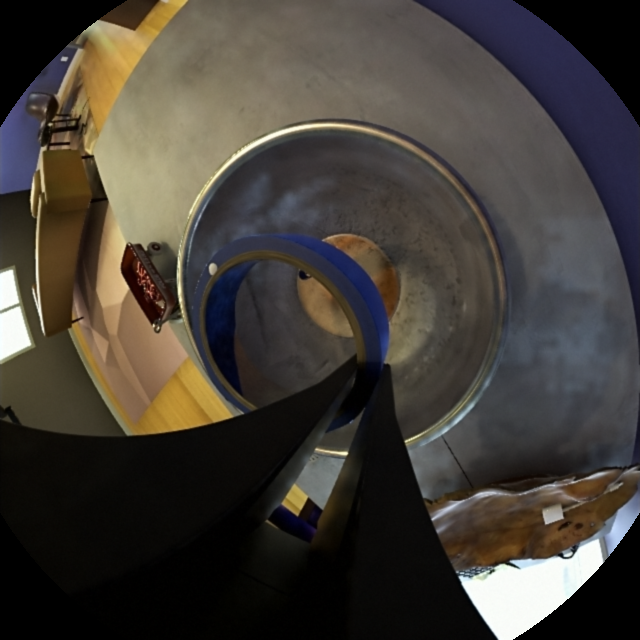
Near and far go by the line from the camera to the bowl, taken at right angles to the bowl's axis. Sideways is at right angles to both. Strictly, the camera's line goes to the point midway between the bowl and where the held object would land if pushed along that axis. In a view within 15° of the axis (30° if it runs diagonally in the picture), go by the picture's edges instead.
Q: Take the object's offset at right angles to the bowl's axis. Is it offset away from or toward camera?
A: Away
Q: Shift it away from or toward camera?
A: Toward
